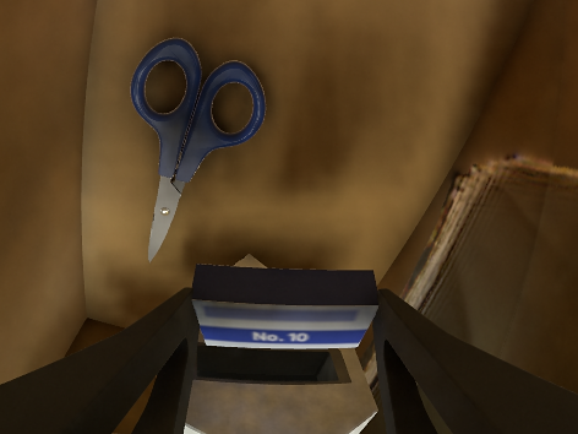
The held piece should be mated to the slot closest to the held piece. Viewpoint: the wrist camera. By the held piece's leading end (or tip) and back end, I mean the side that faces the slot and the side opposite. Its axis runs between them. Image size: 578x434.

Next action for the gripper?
Tilt the held piece's back end 8° to the right and 16° away from the viewer, pivoting on its leading end. Turn it 8° anticlockwise, as seen from its back end. Then slide it straight in.
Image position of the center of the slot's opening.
(268, 365)
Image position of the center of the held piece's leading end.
(282, 332)
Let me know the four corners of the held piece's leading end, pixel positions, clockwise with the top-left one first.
(209, 312), (353, 315), (357, 348), (205, 345)
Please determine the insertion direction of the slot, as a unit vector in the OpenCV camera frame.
[-0.27, 0.90, 0.34]
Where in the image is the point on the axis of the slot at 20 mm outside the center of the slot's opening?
(283, 330)
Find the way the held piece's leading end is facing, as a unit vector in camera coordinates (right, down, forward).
[-0.05, 0.83, 0.56]
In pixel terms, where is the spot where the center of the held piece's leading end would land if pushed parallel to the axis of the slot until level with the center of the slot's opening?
(268, 365)
